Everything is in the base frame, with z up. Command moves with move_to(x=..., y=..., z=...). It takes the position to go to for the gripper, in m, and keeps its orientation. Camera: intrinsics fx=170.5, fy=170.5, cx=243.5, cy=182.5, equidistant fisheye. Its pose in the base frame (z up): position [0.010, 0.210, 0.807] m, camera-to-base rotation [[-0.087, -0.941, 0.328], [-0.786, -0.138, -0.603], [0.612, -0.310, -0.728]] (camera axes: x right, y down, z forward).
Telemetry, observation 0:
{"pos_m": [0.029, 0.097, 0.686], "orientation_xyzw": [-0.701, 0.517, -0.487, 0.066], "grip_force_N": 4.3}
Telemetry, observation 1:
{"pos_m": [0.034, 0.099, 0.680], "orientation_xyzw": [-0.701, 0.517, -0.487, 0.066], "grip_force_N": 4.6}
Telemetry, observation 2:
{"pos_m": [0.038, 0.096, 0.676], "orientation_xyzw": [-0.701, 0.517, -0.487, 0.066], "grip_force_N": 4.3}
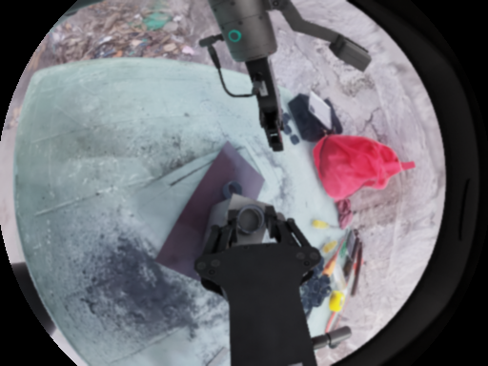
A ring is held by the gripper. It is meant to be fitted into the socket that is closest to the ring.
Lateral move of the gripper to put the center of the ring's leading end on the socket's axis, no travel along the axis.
move_to(x=0.038, y=0.101, z=0.672)
